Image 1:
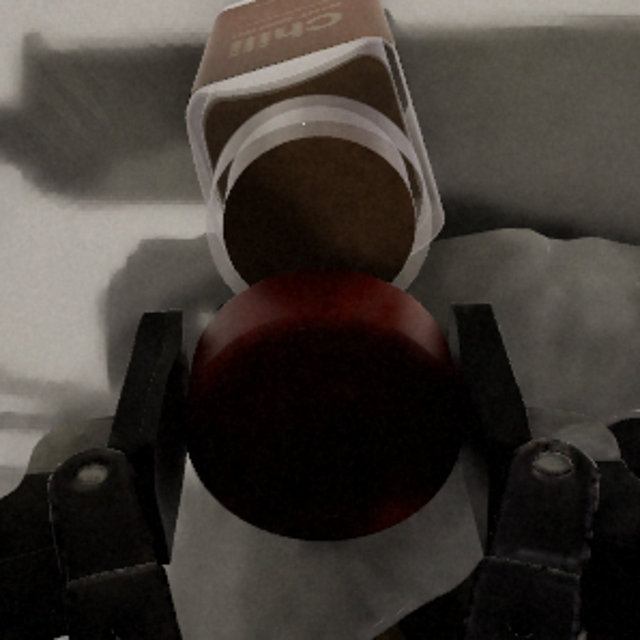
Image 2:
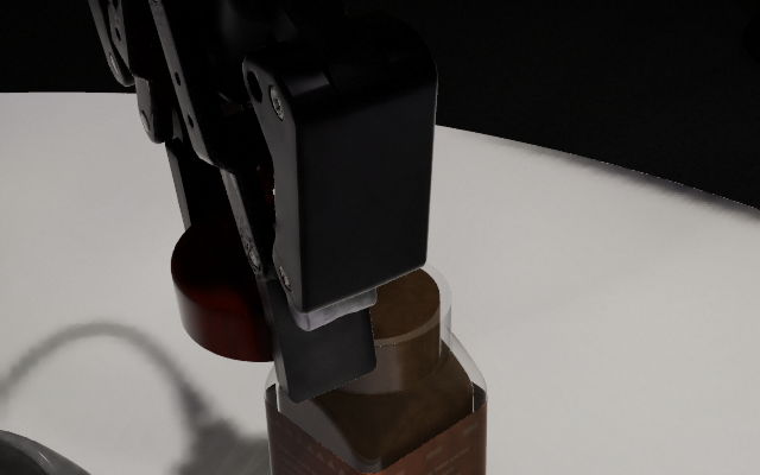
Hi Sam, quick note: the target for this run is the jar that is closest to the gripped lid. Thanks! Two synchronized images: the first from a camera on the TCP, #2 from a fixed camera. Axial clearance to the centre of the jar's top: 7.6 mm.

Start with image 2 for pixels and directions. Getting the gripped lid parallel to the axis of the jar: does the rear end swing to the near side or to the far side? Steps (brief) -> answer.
Leading end at (274, 299)
10 mm back along its center line: (268, 265)
If it were straight, that would be at (272, 264)
The difference has a component of 0.7 px to the near side
At about 2.59 px/mm, that's 0.7 / 2.59 = 0.3 mm
Its rear end leans asin(0.3 / 10) = 2° that way, so its leading end points to the far side
=> far side
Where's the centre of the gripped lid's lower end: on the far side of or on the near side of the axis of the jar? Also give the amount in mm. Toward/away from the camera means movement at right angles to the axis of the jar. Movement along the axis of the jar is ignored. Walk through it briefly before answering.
Image 2: leading end at (274, 299), jar at (371, 296)
Image 1: leading end at (321, 380), jar at (319, 227)
Let g be the gap along the axis, d the offset away from image 2's camera, and s the offset to the right in image 2
s ≈ -22.8 mm
In image 2 it looks -0.1 mm out along the axis: 0.8 g + 0.6 d + 0.02 s = -0.1
In image 1 it looks -0.4 mm across the axis (right is positive): -0.92 d + 0.39 s = -0.4
Solving: g = 7.4 mm, d = -9.2 mm
=> 9.2 mm to the near side
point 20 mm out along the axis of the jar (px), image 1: (320, 281)
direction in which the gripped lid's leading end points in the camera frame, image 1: [0.04, -0.39, 0.92]
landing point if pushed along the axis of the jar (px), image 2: (276, 325)
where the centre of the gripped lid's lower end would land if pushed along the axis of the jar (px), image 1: (320, 356)
